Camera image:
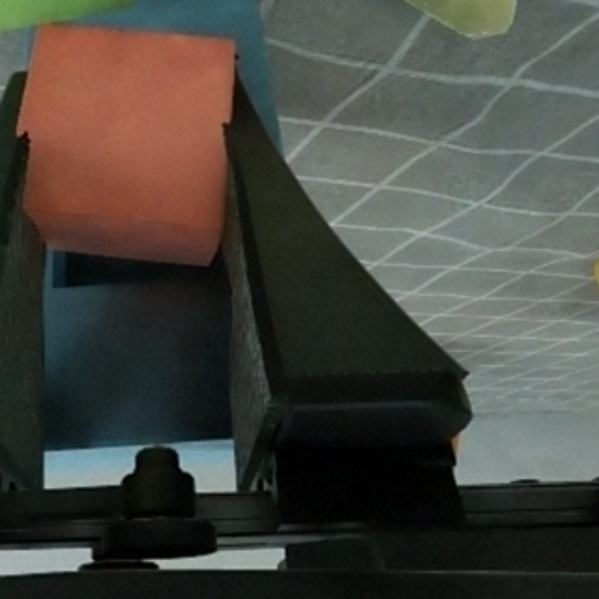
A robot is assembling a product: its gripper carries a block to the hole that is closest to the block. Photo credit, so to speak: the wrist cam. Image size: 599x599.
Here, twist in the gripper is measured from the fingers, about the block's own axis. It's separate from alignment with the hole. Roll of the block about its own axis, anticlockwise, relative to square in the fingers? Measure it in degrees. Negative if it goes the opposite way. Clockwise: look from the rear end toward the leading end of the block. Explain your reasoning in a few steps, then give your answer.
Across its leading end, its midline runs from (50, 170) to (216, 186)
Square in the fingers, that would run from (49, 181) to (216, 174)
So it's rolled about 8° clockwise
Answer: -8
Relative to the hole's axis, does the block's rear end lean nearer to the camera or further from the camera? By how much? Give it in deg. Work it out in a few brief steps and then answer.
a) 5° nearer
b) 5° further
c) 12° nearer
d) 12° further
If it were straight, the block would be seen about 29° from end-on
It's seen about 17° from end-on
Its rear end leans 29 - 17 = 12° nearer to the camera, so its leading end points further from the camera
Answer: c
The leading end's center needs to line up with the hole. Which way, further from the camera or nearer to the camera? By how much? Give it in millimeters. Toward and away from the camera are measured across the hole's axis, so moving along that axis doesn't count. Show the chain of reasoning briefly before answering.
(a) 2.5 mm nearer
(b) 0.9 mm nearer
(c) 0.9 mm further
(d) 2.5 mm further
Leading end at (132, 178), hole at (138, 201)
Gap along the axis ≈ 6.0 mm
Pushed straight in, it lands at (137, 190)
Its miss has a component of 10.3 px further from the camera
Scale that way ≈ 4.15 px/mm
Offset = 10.3 / 4.15 = 2.5 mm
Answer: a
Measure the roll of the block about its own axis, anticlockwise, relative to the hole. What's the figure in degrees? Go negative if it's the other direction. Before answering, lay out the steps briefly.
Across its leading end, its midline runs from (50, 170) to (216, 186)
Matched to the hole, that would run from (49, 183) to (216, 172)
So it's rolled about 9° clockwise
Answer: -9
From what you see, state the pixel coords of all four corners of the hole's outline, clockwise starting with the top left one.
(56, 138), (216, 120), (233, 273), (51, 290)
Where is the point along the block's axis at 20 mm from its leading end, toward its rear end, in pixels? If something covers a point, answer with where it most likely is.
(128, 146)
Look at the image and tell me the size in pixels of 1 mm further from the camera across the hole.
4.2
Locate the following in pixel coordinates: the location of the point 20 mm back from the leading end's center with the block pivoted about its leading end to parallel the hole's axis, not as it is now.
(114, 130)
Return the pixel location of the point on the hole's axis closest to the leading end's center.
(133, 189)
